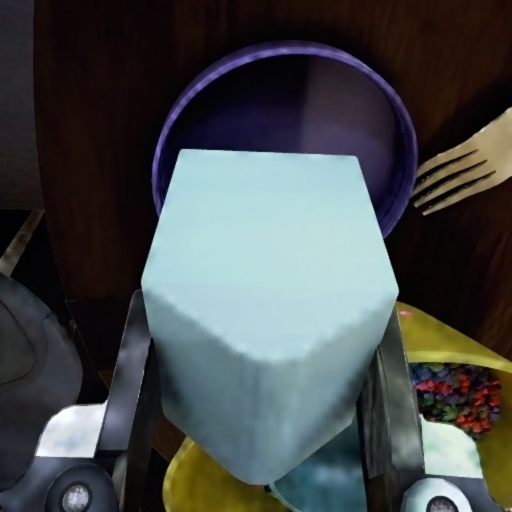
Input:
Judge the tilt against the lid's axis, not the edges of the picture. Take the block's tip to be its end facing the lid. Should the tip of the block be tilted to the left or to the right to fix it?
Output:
The tip should be tilted to the left.
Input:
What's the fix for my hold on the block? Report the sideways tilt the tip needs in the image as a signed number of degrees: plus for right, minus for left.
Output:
-6.9°
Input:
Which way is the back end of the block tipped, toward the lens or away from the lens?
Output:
Away from the lens
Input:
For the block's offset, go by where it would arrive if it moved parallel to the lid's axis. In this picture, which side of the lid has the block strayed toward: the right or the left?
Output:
It has strayed toward the left.
